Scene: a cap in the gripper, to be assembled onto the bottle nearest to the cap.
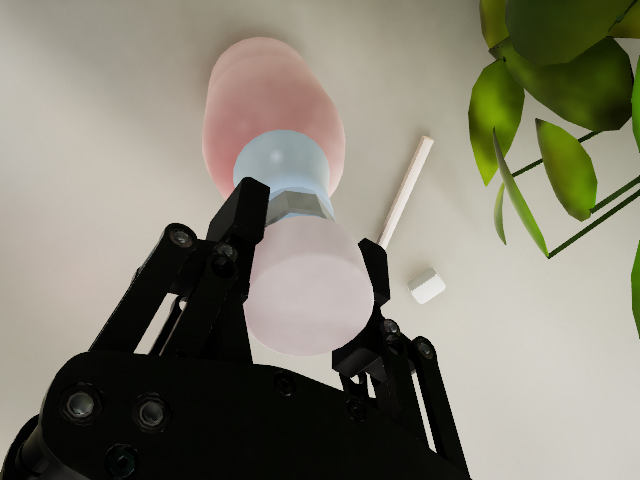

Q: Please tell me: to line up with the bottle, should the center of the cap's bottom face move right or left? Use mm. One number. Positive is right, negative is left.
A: 0
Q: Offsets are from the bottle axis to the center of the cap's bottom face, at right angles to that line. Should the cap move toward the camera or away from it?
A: away
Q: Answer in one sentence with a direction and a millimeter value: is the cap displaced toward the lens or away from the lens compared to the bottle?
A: It is displaced 5 mm toward the lens.
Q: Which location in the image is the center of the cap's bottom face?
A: (302, 268)
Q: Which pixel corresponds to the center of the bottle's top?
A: (298, 246)
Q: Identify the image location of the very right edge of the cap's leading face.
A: (361, 255)
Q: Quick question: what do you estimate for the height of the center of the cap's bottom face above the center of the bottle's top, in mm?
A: 22
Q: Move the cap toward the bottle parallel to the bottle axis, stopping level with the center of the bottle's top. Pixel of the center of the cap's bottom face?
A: (293, 230)
